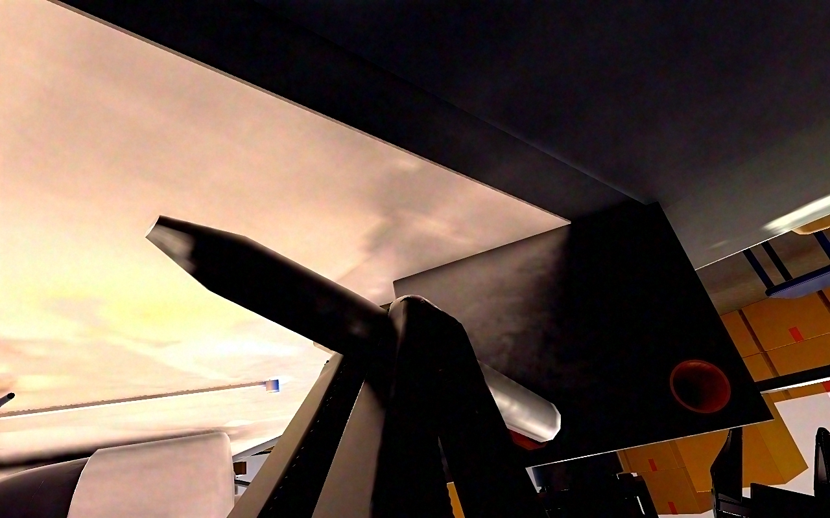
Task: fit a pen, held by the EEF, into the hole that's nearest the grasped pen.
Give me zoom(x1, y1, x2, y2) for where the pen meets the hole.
zoom(480, 360, 610, 490)
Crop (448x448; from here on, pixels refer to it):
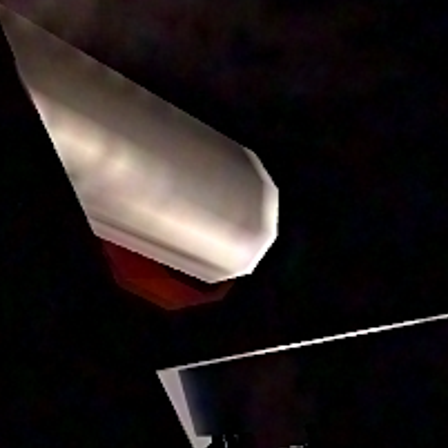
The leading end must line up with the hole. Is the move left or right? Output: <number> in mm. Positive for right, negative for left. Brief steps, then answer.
Leading end at (214,209), hole at (170,218)
Gap along the axis ≈ 4.1 mm
Pushed straight in, it lands at (219,211)
Its miss has a component of 50.2 px right
Scale that way ≈ 14.33 px/mm
Offset = 50.2 / 14.33 = 3.5 mm
So: -3.5
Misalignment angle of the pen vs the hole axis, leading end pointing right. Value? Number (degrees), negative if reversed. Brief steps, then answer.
Leading end at (214,209)
10 mm back along its center line: (140,172)
If it were straight, that would be at (199,203)
The difference has a component of 57.6 px left
At about 15.97 px/mm, that's 57.6 / 15.97 = 3.6 mm
Its tail end leans asin(3.6 / 10) = 21° that way, so its leading end points right
So: 21
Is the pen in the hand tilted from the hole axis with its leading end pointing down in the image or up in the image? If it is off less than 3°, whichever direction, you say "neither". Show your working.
Leading end at (214,209)
10 mm back along its center line: (140,172)
If it were straight, that would be at (199,203)
The difference has a component of 33.2 px up in the image
At about 16.68 px/mm, that's 33.2 / 16.68 = 2.0 mm
Its tail end leans asin(2.0 / 10) = 12° that way, so its leading end points down in the image
So: Down
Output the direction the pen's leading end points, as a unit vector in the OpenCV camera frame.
[0.66, 0.47, 0.59]
